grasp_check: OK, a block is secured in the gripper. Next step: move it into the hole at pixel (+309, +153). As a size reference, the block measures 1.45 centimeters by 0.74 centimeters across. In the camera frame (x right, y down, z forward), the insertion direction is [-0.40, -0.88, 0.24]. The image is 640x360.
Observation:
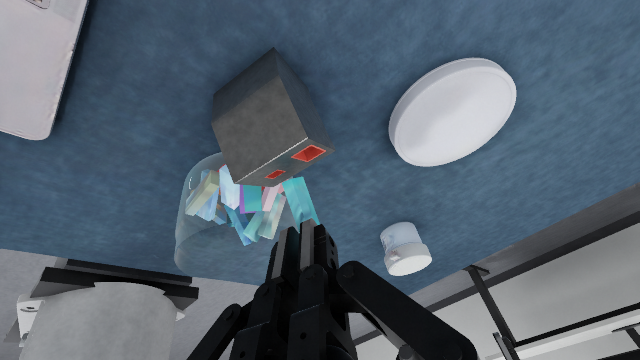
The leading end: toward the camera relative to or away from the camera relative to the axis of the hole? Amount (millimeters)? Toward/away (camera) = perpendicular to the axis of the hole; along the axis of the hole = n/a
8.3 mm away
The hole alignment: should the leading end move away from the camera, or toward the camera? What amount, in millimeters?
8.3 mm toward
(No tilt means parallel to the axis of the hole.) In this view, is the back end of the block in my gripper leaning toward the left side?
Yes
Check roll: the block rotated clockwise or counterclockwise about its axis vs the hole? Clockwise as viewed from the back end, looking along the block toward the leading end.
counterclockwise
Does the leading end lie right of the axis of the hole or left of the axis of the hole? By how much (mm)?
15.6 mm left
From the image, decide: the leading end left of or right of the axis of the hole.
left
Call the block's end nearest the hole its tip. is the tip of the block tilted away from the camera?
no
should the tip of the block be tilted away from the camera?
yes
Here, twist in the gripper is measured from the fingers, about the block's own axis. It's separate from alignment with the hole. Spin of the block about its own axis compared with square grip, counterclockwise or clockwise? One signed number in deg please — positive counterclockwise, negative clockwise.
+14
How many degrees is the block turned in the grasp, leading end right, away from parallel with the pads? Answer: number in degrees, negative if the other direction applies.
+4
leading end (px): (292, 179)
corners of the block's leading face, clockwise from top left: (281, 182), (290, 178), (303, 176), (293, 179)
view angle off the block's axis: 85 deg
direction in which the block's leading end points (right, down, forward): [-0.34, -0.94, 0.05]
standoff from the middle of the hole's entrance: 7.8 mm
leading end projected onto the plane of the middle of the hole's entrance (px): (287, 168)
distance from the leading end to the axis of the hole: 17.6 mm
